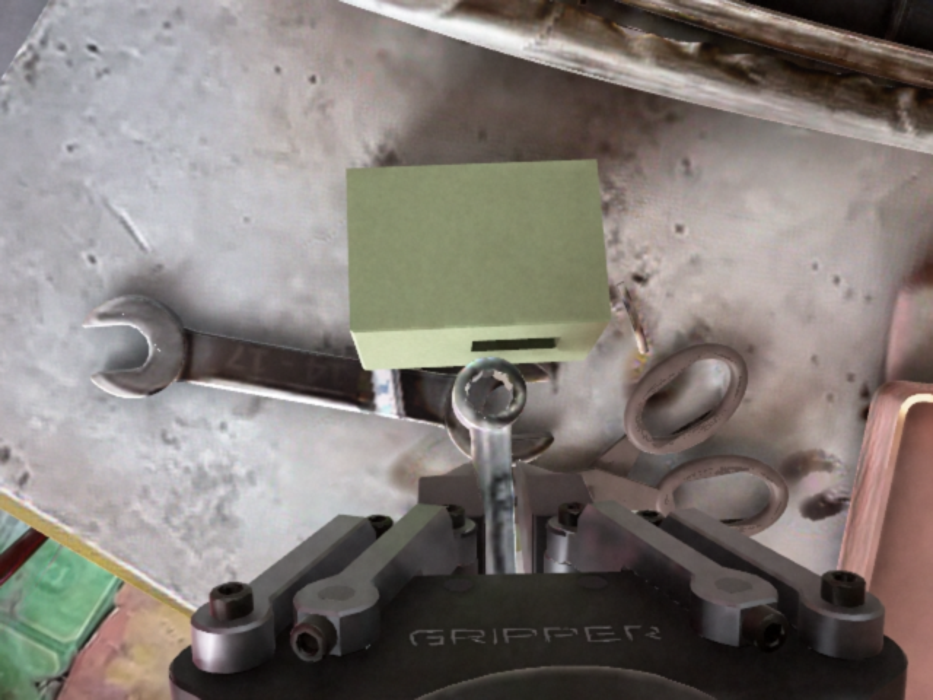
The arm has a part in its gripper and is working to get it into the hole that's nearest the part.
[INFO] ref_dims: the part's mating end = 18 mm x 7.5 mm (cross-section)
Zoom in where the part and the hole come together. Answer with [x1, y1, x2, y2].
[350, 320, 660, 630]
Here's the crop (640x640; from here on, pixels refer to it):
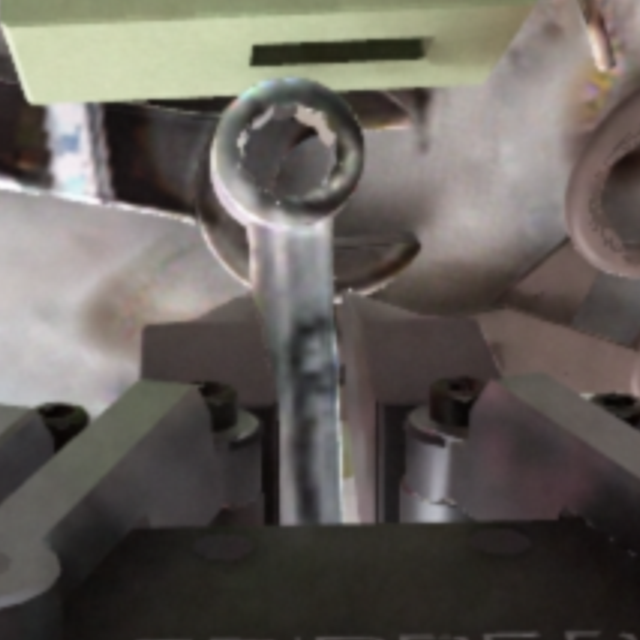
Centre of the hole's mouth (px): [340, 52]
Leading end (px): [284, 83]
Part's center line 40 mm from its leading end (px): [304, 420]
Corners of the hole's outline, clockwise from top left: [252, 44], [436, 36], [424, 59], [249, 67]
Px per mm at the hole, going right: 8.4
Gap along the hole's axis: 3.0 mm
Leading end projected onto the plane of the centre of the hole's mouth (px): [282, 59]
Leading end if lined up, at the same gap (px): [342, 76]
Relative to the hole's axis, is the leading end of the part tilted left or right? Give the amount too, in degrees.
0°
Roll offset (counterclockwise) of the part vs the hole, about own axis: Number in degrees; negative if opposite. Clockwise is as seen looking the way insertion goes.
-3
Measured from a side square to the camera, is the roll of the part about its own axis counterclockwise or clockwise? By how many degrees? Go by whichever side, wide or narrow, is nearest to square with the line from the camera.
Clockwise, 6°
